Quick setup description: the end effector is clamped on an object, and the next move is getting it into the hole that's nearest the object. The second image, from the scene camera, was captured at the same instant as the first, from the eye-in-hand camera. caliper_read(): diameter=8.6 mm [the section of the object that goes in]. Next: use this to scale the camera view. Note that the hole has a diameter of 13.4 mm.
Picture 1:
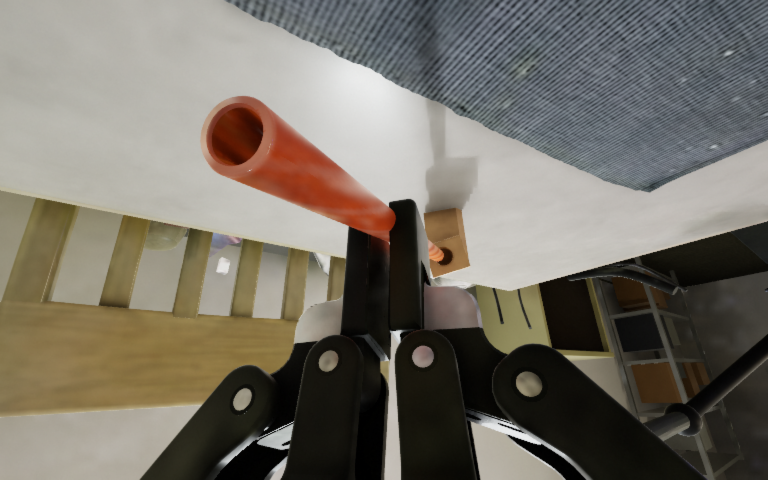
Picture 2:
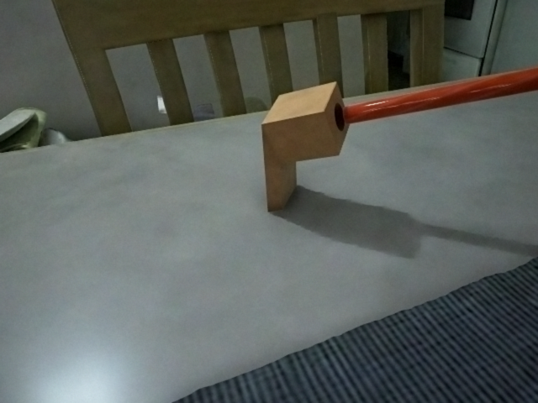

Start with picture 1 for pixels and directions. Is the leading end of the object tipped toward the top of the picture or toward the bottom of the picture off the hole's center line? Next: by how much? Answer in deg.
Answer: down, 1°

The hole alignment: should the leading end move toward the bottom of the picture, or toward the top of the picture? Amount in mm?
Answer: 0 mm

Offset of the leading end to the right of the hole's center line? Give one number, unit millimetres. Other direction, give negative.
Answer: -4

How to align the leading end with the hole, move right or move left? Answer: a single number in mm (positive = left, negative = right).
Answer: -4
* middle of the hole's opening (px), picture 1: (443, 256)
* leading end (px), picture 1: (437, 255)
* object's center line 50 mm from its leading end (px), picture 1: (429, 250)
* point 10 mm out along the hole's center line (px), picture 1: (442, 255)
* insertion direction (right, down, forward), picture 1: [0.21, 0.09, 0.97]
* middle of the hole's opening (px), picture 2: (339, 117)
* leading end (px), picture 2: (345, 115)
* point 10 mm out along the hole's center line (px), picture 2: (360, 113)
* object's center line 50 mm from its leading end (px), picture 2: (460, 93)
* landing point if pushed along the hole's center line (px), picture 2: (341, 116)
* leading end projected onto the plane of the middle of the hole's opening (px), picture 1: (437, 255)
